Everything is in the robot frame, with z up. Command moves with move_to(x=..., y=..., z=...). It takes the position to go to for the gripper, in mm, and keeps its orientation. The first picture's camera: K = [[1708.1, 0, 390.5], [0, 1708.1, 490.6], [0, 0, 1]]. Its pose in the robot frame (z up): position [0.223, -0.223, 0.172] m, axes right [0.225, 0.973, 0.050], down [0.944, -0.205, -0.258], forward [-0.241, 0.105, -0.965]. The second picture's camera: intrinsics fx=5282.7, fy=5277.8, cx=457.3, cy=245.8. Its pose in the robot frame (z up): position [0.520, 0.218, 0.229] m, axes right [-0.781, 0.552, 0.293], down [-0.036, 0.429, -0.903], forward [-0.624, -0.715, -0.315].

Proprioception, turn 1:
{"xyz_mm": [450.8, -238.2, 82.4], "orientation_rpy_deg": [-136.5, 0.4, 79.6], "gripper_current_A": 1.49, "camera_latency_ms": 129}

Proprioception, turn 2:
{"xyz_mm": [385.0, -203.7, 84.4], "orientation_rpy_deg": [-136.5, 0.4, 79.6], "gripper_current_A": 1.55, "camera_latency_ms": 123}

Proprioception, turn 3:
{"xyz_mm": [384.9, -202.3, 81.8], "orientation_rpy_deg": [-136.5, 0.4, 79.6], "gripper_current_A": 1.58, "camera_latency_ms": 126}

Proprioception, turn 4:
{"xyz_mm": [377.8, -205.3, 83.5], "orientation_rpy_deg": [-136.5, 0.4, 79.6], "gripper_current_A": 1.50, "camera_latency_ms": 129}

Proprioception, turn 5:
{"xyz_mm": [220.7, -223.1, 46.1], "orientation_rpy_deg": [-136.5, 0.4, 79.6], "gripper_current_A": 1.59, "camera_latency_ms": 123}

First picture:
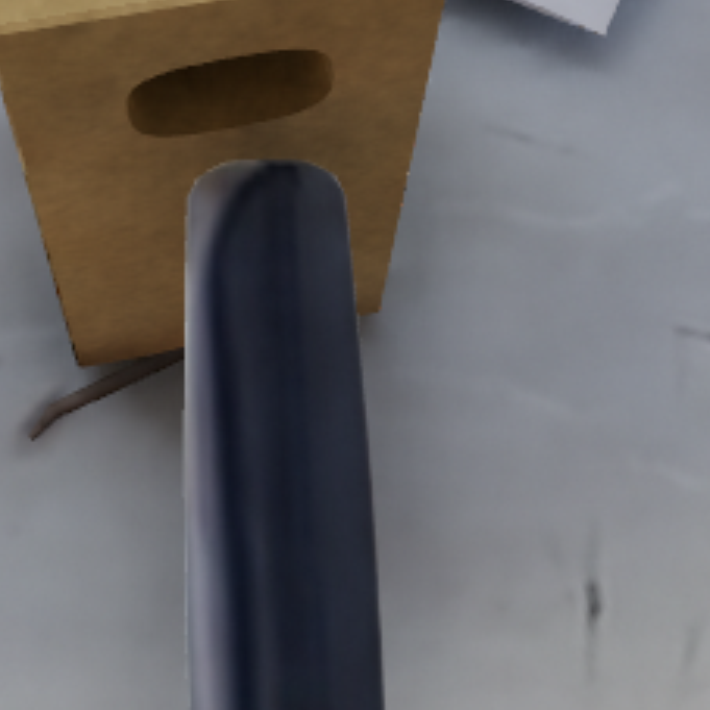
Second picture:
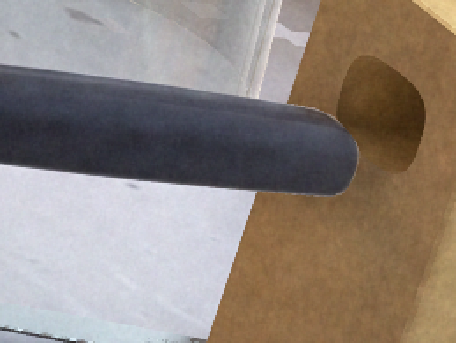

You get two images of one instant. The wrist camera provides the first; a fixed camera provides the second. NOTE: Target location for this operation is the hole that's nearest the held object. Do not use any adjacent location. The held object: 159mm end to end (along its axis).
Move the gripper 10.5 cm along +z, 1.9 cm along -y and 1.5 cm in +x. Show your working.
Now at [220.7, -223.1, 46.1]
Move by [15.0, -19.0, 105.0]
x: 220.7 + 15.0 = 235.7
y: -223.1 - 19.0 = -242.1
z: 46.1 + 105.0 = 151.1
Answer: move_to(x=235.7, y=-242.1, z=151.1)

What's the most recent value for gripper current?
1.59 A

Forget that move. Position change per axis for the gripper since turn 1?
[-230.1, 15.1, -36.3]
